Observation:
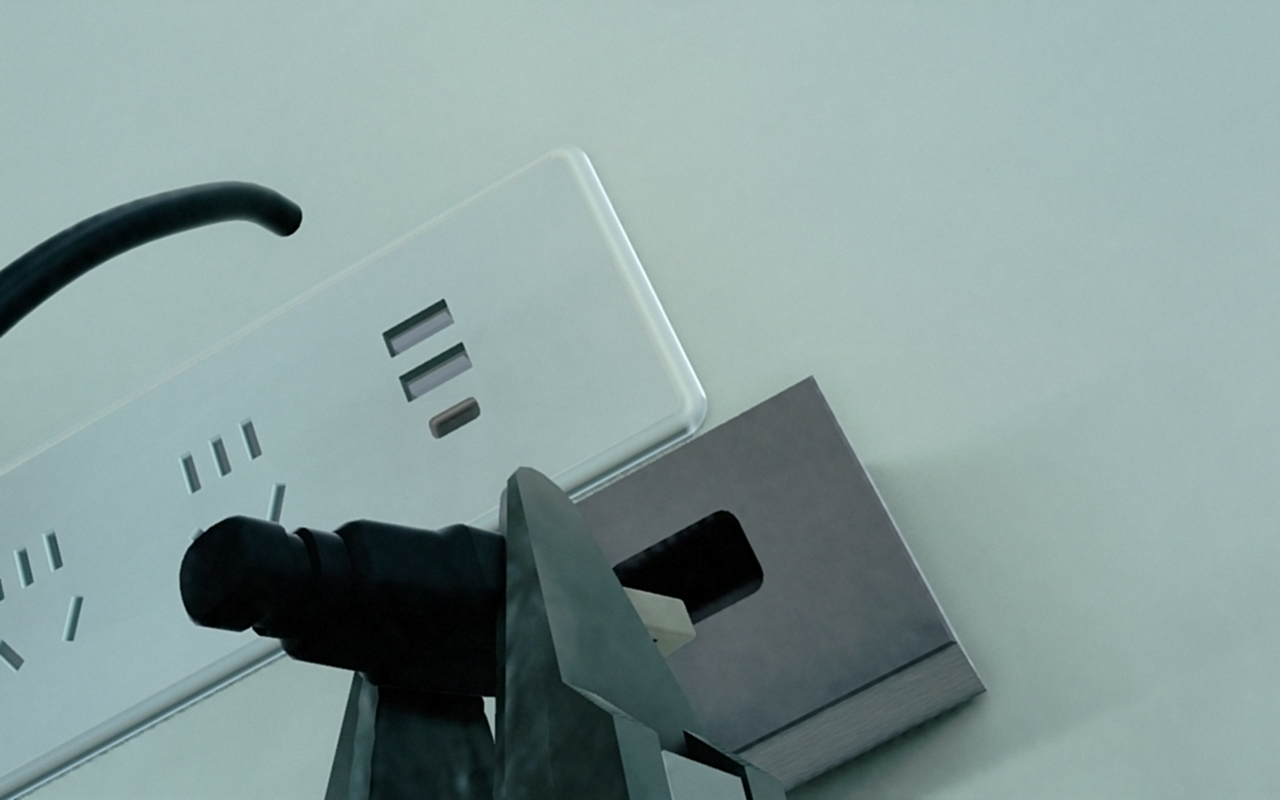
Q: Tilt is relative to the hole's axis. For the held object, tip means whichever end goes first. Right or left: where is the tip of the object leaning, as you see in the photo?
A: right
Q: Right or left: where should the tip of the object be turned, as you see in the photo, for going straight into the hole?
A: left
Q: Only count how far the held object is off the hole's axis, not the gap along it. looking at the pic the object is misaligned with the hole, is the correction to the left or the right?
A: to the left
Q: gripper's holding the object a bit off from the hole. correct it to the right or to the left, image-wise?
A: to the left
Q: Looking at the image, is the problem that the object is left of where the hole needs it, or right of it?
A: It's right of it.
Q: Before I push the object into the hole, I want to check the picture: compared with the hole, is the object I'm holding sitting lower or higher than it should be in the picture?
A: lower
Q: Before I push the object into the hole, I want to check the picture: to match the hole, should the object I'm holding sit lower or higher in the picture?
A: higher
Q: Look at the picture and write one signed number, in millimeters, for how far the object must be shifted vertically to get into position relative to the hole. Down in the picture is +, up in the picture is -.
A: -13 mm
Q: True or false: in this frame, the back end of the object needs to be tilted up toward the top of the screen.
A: True
